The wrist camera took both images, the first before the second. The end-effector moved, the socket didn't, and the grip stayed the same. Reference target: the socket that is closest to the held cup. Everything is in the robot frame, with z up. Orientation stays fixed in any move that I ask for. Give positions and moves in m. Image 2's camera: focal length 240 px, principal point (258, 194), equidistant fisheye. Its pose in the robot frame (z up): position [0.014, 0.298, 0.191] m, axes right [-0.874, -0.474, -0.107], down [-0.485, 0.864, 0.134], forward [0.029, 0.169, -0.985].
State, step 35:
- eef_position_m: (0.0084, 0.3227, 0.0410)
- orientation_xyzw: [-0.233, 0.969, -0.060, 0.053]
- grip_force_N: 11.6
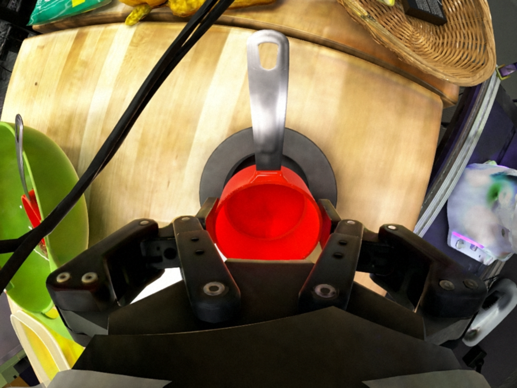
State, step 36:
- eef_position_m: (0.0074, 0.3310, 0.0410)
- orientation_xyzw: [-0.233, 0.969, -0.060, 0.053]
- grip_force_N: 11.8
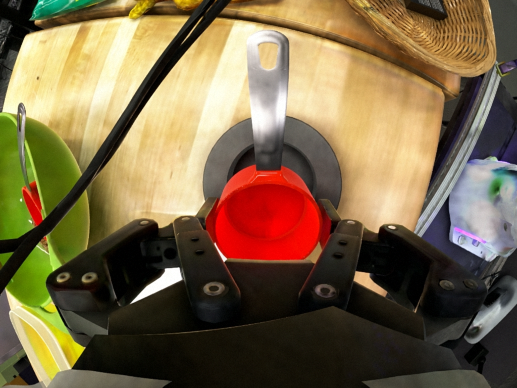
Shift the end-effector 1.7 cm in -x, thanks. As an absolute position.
(-0.0096, 0.3310, 0.0410)
